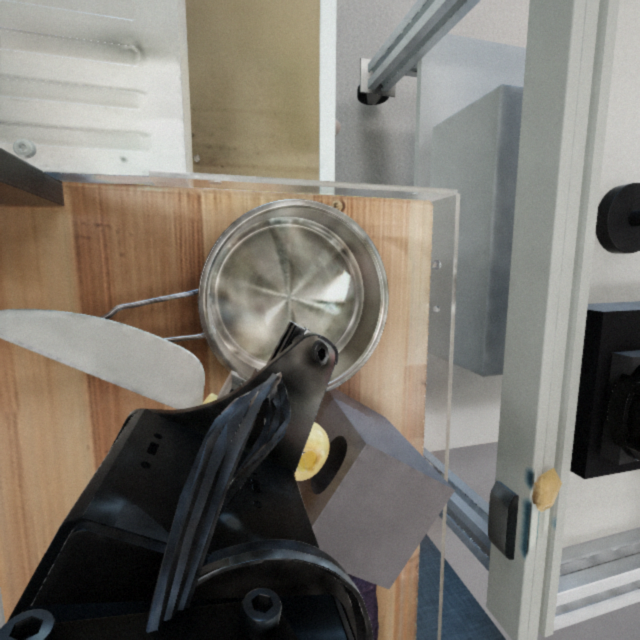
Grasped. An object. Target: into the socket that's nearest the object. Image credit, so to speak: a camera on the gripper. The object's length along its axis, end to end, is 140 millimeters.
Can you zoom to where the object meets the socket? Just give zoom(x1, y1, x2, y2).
zoom(100, 270, 430, 600)
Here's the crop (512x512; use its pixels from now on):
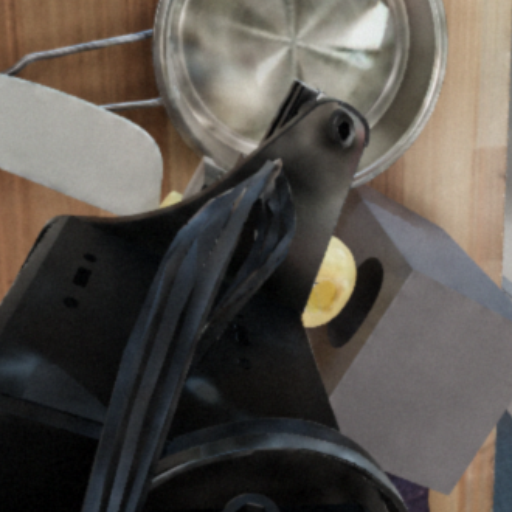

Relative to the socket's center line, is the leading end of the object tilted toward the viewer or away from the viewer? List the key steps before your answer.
Leading end at (347, 295)
50 mm back along its center line: (189, 219)
If it were straight, that would be at (193, 219)
The difference has a component of 4.3 px away from the viewer
At about 0.81 px/mm, that's 4.3 / 0.81 = 5.3 mm
Its tail end leans asin(5.3 / 50) = 6° that way, so its leading end points toward the viewer
Answer: Toward

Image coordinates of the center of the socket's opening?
(354, 301)

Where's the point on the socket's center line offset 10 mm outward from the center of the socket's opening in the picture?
(326, 287)

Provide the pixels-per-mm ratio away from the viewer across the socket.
1.7

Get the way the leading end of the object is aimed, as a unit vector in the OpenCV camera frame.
[0.85, 0.49, 0.21]

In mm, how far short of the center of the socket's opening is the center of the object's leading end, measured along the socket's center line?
3.0 mm

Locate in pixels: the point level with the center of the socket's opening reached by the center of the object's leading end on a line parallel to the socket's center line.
(356, 299)
